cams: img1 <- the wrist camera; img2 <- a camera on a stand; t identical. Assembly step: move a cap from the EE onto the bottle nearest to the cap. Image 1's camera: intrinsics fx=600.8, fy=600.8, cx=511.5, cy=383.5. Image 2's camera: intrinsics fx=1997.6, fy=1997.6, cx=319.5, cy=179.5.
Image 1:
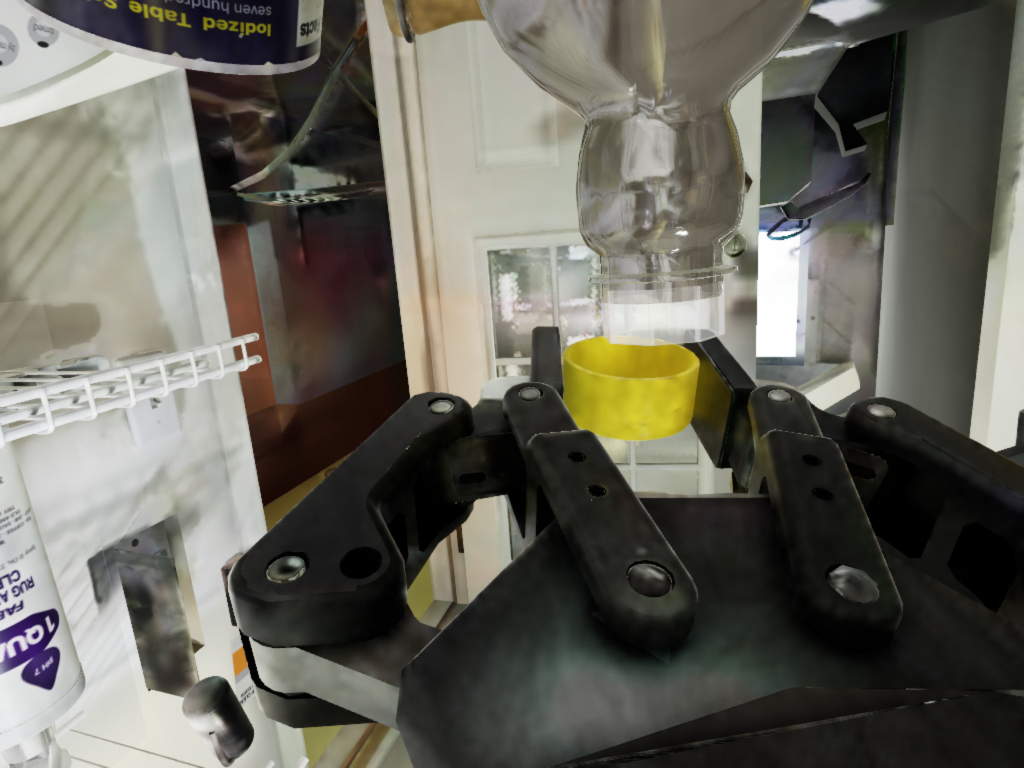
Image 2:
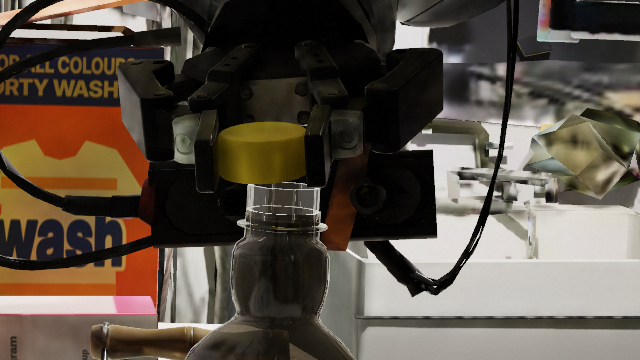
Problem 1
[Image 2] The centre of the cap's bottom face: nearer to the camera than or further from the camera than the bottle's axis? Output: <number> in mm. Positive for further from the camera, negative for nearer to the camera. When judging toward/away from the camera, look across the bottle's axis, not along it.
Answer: -3.1
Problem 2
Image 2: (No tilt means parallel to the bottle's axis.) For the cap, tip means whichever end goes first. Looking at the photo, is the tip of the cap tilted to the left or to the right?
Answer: To the right.
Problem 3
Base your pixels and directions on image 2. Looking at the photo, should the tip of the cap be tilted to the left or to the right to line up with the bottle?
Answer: To the left.
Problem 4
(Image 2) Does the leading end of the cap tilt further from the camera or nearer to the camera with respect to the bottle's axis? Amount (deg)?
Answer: 9 deg further
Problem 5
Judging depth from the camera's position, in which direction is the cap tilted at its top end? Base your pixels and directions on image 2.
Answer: Toward the camera's position
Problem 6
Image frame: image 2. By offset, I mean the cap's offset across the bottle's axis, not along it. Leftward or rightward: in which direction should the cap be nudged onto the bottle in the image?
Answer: Rightward
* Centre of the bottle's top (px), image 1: (662, 336)
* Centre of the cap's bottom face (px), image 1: (630, 355)
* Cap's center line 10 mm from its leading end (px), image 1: (627, 391)
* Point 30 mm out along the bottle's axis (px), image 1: (664, 451)
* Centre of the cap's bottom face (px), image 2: (264, 172)
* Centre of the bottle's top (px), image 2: (284, 185)
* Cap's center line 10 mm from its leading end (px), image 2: (263, 147)
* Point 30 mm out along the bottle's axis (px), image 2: (287, 107)
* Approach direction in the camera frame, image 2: [-0.04, 0.99, 0.10]
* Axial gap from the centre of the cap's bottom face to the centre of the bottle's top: 4.9 mm
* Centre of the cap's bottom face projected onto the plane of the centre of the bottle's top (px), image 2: (264, 185)
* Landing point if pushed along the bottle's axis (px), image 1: (629, 336)
